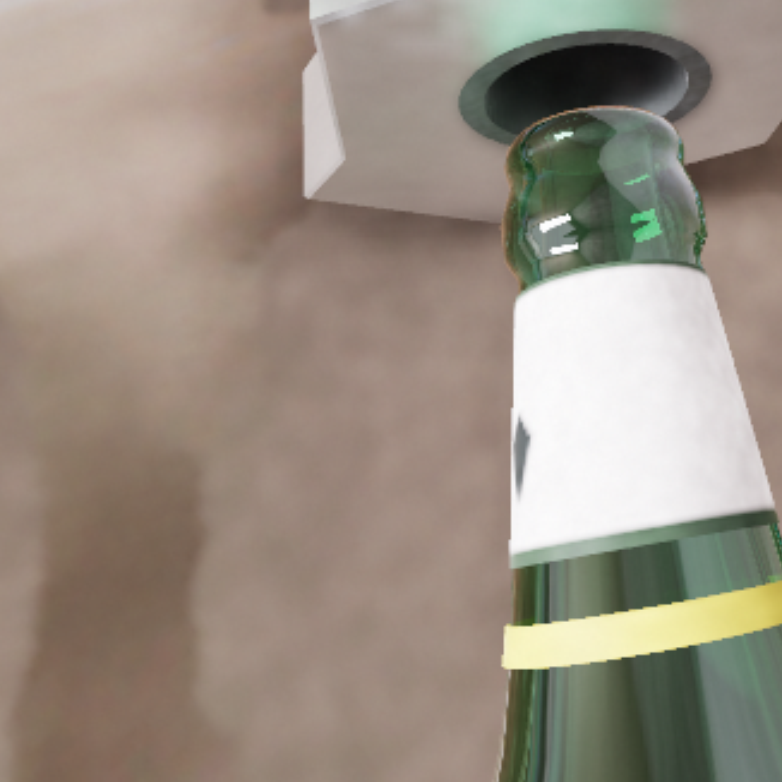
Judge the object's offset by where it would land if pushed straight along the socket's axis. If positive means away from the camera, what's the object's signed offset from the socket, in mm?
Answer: +2.8 mm
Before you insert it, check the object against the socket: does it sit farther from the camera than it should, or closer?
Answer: Farther
